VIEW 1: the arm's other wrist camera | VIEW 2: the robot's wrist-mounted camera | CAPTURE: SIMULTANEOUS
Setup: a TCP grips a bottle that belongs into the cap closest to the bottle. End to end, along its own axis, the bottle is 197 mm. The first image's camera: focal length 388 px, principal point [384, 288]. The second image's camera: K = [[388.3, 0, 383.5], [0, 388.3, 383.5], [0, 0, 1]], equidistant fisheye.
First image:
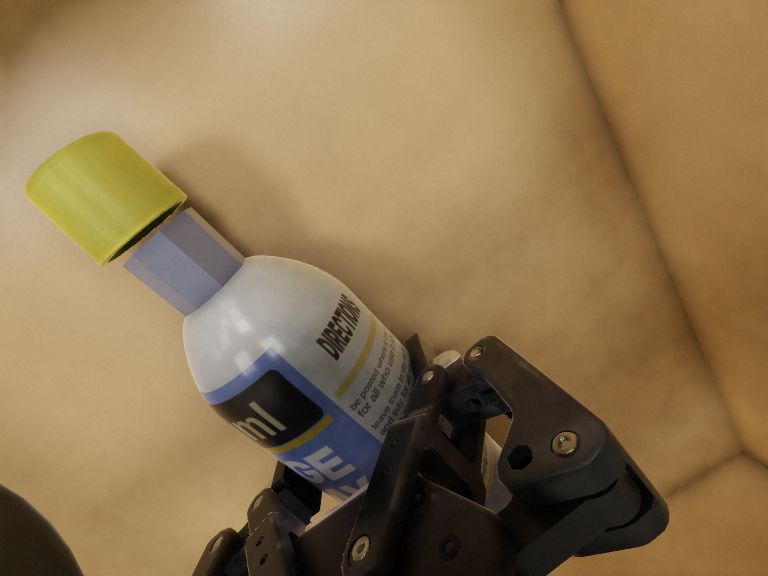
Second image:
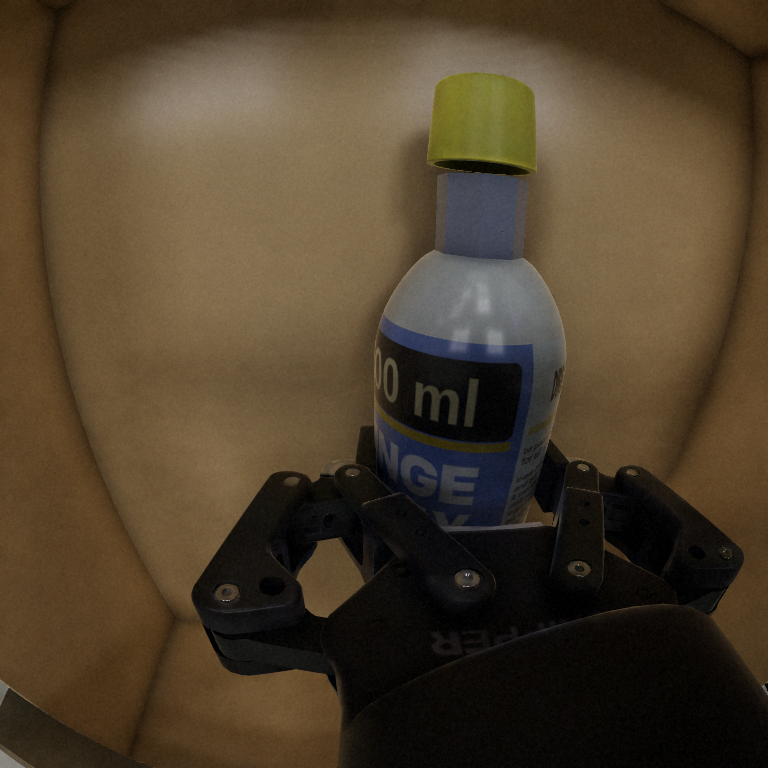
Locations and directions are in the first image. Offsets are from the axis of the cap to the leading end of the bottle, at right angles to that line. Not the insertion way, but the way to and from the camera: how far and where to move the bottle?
0.9 mm closer to the camera
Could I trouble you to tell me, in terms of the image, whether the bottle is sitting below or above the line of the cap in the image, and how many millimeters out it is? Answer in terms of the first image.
Above, 1.4 mm
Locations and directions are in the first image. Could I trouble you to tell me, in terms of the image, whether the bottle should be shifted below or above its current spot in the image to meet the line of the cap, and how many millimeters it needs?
Below, 1.4 mm
